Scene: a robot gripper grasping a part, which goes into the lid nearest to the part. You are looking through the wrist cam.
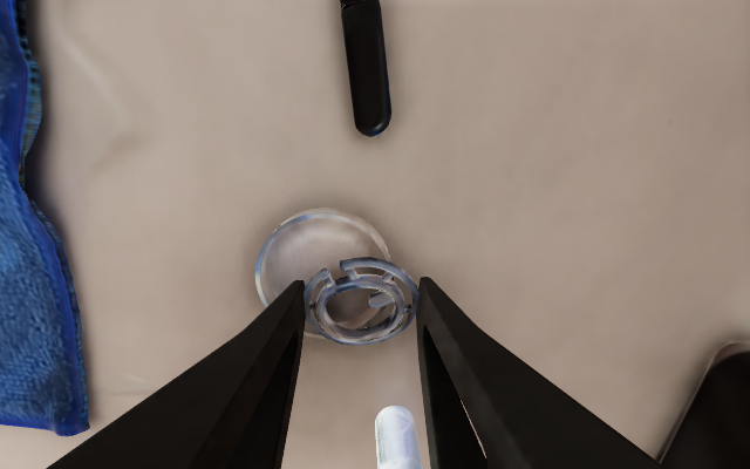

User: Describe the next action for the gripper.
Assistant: Tilt the part's back end 16° toward the camera, pivoting on its leading end. Shift the part 12 mm left and 3 mm toward the camera. Then guide it straight in.
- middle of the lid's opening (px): (324, 280)
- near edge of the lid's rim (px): (332, 218)
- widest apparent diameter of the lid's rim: 130 px
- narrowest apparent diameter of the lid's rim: 115 px
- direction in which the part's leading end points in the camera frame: [-0.01, -0.58, 0.82]
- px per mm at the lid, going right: 2.9
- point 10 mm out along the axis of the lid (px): (321, 294)
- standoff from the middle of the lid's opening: 7 mm
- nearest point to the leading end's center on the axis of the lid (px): (322, 290)
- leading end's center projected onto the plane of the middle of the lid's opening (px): (359, 291)
